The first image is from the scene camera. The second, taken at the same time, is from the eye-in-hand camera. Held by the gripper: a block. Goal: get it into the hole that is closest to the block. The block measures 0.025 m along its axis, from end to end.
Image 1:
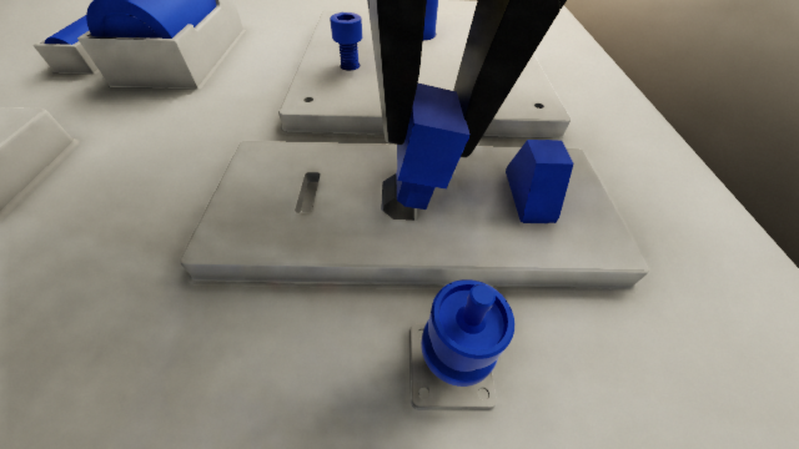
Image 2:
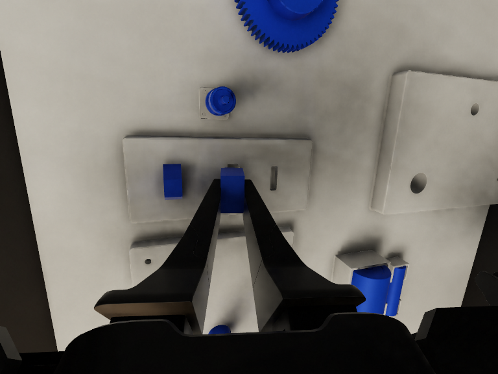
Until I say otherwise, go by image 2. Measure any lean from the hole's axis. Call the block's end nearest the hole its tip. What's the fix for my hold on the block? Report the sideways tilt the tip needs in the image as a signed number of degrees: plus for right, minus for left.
-12°
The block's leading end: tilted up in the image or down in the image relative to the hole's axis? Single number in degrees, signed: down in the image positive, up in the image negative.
-4
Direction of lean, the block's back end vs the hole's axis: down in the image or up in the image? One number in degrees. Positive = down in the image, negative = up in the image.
4
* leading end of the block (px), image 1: (410, 187)
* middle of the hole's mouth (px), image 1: (399, 195)
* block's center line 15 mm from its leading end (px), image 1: (425, 143)
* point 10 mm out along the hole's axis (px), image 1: (400, 169)
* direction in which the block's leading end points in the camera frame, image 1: [-0.23, 0.68, 0.70]
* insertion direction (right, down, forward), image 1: [-0.02, 0.63, 0.77]
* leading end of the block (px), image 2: (231, 180)
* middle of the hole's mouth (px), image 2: (234, 178)
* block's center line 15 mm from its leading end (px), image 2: (231, 188)
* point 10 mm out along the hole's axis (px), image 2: (239, 182)
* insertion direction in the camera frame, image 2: [-0.30, -0.25, 0.92]
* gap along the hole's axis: 2.7 mm
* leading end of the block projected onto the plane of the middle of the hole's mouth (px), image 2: (230, 179)
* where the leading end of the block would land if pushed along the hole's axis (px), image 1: (410, 194)
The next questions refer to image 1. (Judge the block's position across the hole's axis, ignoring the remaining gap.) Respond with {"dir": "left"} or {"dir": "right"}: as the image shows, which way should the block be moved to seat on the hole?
{"dir": "left"}
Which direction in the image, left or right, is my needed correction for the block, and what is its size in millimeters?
Left, 3.0 mm
